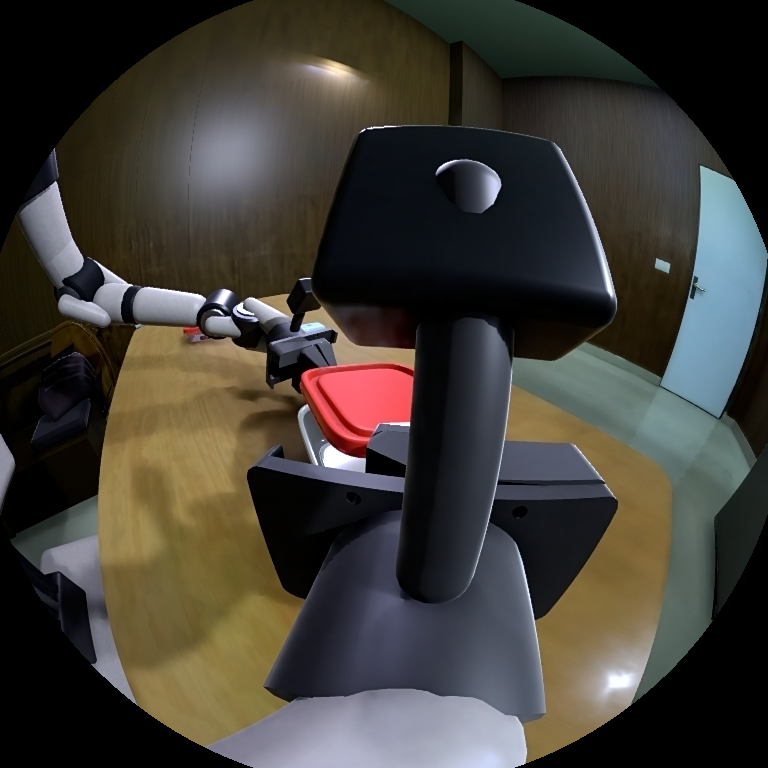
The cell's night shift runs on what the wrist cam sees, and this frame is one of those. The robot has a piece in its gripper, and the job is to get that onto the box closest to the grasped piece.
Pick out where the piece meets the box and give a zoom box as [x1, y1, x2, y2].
[250, 260, 570, 580]
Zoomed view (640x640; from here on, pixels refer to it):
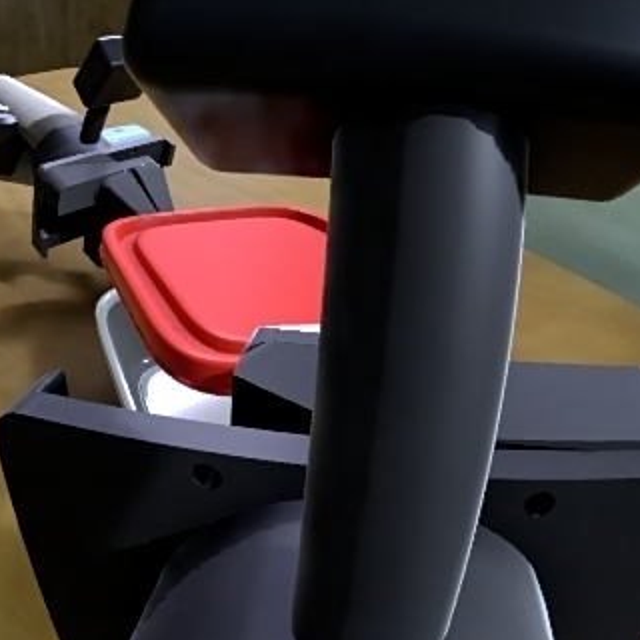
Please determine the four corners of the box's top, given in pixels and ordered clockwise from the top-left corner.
(84, 288), (284, 252), (446, 424), (168, 525)
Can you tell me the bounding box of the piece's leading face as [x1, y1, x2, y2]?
[87, 215, 502, 415]
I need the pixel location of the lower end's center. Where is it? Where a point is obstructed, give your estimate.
(262, 277)
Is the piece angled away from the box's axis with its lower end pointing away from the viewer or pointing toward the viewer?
Toward
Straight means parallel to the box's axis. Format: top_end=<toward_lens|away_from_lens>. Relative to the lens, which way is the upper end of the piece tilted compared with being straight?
top_end=away_from_lens
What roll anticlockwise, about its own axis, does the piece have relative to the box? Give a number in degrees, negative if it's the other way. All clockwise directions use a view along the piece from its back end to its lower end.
0
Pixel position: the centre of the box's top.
(242, 352)
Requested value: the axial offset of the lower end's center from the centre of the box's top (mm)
40.2 mm
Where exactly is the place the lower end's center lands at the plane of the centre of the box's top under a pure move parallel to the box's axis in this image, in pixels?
(257, 352)
